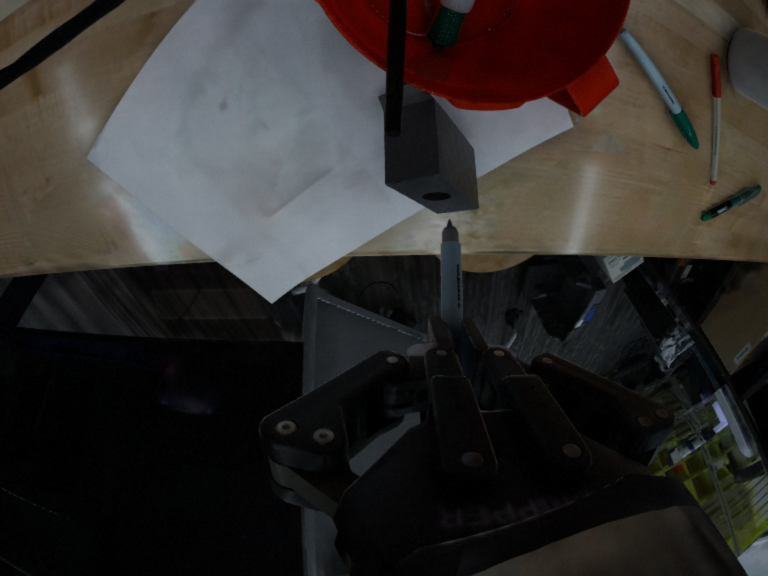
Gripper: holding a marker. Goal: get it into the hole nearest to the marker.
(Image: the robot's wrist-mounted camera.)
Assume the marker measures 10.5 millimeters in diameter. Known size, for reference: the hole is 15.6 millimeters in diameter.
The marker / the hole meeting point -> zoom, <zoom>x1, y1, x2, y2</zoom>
<zoom>370, 130, 520, 280</zoom>
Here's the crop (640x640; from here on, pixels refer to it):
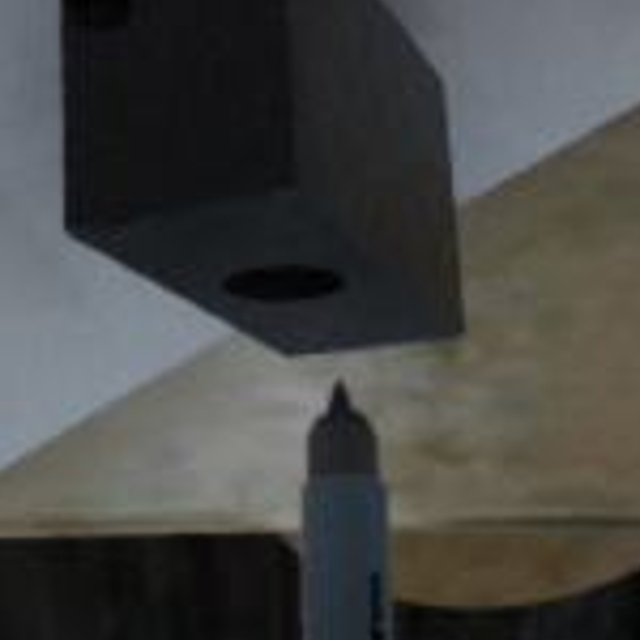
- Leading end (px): (339, 381)
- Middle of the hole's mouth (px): (283, 284)
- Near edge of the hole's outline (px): (281, 265)
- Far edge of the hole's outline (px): (285, 301)
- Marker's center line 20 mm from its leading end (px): (345, 531)
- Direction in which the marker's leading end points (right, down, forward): [0.04, -0.96, 0.29]
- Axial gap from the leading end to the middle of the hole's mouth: 1.4 cm
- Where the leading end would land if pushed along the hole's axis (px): (333, 277)
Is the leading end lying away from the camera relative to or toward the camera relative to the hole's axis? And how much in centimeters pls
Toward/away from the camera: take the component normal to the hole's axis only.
Toward, 0.2 cm
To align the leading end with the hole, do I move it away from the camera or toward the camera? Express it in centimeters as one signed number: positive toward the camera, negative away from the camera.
-0.2
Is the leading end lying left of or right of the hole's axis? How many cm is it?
Right, 0.6 cm
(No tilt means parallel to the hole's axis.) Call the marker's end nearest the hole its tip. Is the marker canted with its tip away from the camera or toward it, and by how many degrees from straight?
Tip away from the camera, 15°
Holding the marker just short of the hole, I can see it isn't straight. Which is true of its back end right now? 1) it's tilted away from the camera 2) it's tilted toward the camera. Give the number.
2
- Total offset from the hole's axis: 0.7 cm
